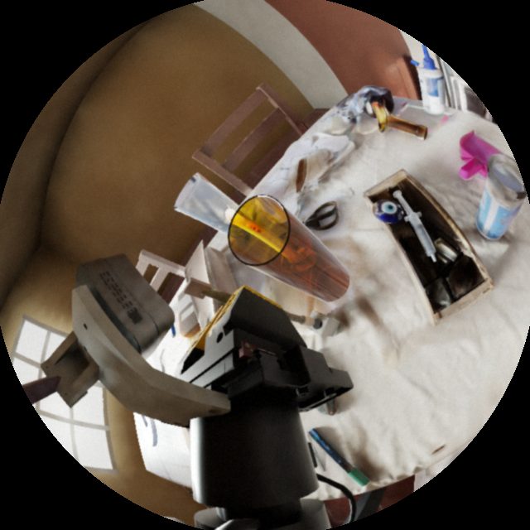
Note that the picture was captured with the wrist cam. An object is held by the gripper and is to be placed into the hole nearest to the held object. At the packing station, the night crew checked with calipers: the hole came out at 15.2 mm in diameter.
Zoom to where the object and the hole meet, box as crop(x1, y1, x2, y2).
crop(270, 270, 370, 370)
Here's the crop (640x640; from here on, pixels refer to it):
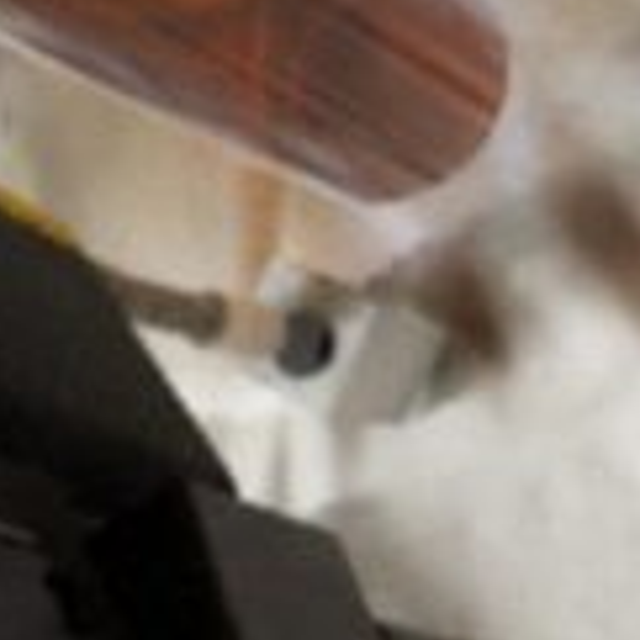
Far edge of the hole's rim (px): [272, 336]

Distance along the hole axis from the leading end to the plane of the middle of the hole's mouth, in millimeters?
Can't tell exactly from this far: probably 0 to 6 mm. A closer look would help.
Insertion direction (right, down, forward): [0.66, 0.35, 0.66]
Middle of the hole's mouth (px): [303, 343]

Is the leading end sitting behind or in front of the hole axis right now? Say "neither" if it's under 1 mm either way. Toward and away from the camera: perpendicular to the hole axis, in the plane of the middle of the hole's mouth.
Behind

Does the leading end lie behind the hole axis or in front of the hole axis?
Behind
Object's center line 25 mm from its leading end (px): [206, 319]
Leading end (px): [268, 334]
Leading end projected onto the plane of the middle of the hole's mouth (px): [269, 334]
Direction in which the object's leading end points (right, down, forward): [0.68, 0.36, 0.64]
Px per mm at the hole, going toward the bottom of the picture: 4.7
